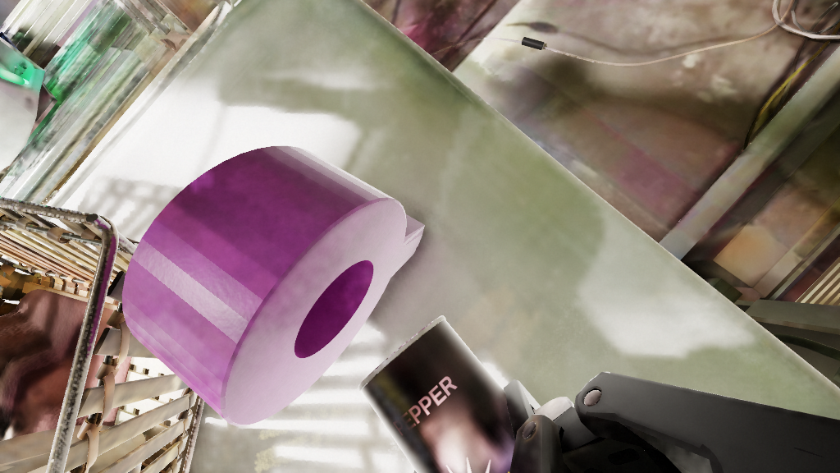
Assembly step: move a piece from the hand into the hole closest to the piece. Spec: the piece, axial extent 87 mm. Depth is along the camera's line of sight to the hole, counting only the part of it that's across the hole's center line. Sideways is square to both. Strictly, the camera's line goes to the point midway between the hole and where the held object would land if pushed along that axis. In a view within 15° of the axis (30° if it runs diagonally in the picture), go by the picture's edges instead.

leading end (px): [402, 349]
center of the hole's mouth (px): [338, 307]
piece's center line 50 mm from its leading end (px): [489, 465]
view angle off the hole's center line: 71°
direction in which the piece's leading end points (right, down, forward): [-0.63, -0.72, 0.29]
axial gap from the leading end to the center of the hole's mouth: 28 mm
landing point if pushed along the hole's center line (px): [347, 311]
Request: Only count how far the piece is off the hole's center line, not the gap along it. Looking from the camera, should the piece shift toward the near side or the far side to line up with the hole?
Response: Near side
